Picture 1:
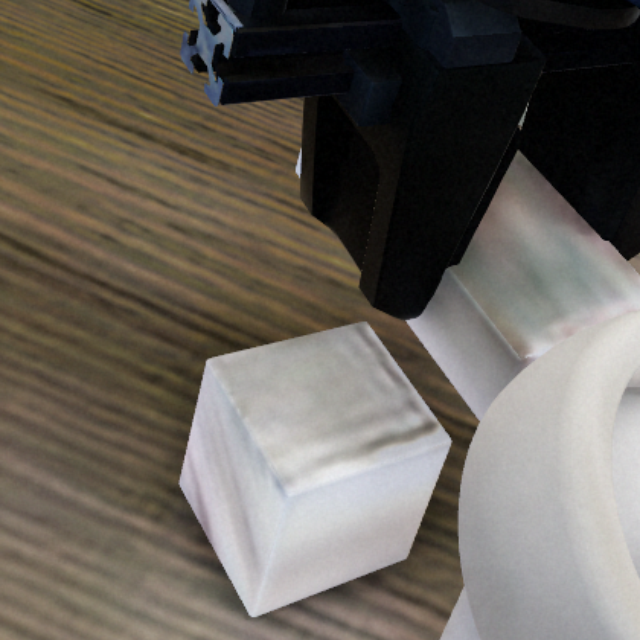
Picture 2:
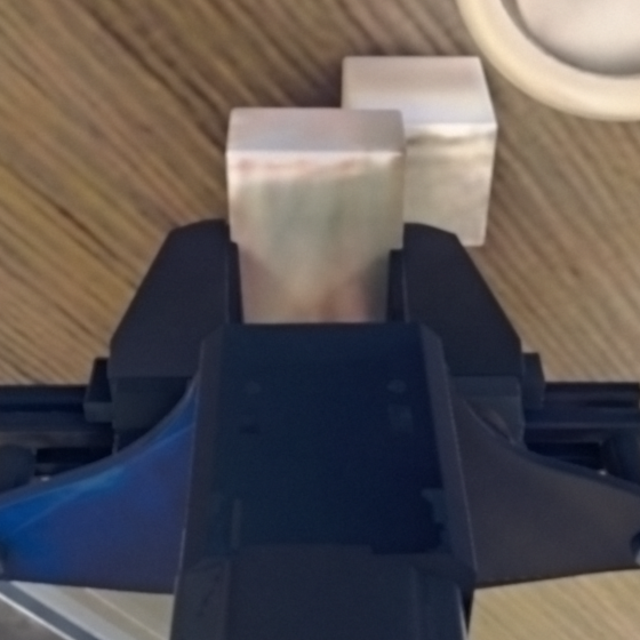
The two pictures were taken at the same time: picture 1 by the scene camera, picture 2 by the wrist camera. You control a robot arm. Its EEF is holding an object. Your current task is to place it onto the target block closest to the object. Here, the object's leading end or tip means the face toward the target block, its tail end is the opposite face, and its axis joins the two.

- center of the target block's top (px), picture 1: (331, 398)
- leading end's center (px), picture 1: (462, 276)
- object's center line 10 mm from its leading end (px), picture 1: (479, 227)
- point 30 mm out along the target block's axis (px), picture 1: (376, 248)
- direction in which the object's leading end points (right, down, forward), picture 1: [-0.32, 0.78, 0.53]
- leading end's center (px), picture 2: (316, 251)
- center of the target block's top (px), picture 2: (418, 188)
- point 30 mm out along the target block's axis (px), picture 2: (430, 280)
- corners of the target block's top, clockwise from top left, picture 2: (345, 123), (498, 123), (484, 248), (343, 249)
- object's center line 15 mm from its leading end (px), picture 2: (316, 301)
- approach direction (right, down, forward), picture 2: [-0.03, -0.63, 0.77]
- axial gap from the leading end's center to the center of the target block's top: 17.9 mm
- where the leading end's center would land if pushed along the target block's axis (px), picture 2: (315, 198)
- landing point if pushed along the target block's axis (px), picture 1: (433, 358)
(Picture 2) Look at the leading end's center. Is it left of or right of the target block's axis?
left
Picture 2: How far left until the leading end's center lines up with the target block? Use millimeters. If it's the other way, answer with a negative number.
-20.1
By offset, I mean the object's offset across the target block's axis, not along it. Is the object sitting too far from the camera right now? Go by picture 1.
Yes
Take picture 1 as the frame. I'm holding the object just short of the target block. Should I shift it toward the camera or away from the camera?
I should shift it toward the camera.
